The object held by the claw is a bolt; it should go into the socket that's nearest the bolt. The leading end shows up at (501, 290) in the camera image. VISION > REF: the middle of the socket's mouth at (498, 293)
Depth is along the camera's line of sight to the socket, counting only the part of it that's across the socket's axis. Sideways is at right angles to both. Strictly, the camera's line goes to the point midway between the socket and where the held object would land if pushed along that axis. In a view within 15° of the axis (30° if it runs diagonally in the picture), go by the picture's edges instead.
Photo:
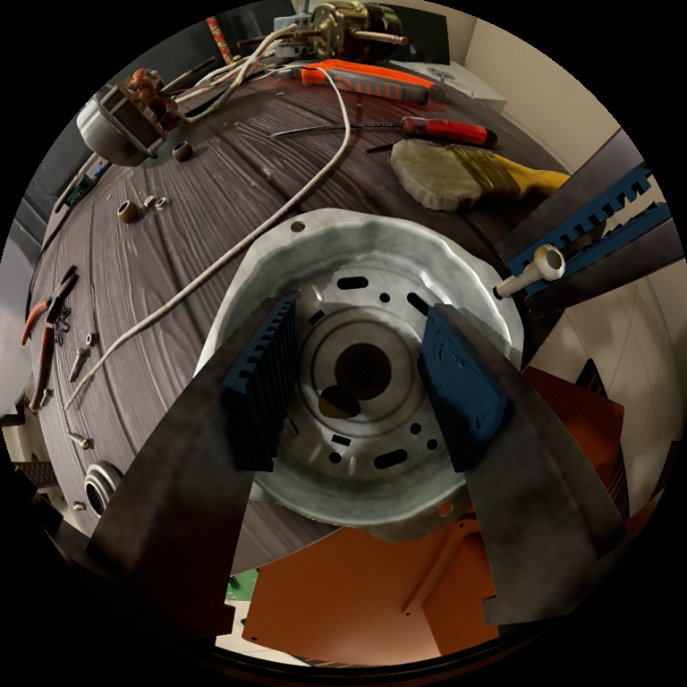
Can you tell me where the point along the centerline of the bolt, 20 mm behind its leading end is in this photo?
(531, 273)

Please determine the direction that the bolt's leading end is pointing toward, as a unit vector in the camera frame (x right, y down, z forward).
[0.25, 0.00, 0.97]

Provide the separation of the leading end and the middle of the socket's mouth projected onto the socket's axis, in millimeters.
1.9 mm

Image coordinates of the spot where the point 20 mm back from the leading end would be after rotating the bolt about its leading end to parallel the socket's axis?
(543, 259)

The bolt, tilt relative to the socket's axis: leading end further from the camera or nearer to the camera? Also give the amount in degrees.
Further, 17.8°

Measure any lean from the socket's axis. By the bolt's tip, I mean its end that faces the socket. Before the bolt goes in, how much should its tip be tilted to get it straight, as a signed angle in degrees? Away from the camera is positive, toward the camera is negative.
-17.8°

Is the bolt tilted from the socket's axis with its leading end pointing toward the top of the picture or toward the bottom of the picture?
Up

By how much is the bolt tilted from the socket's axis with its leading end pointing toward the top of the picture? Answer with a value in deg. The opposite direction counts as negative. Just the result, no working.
2.4
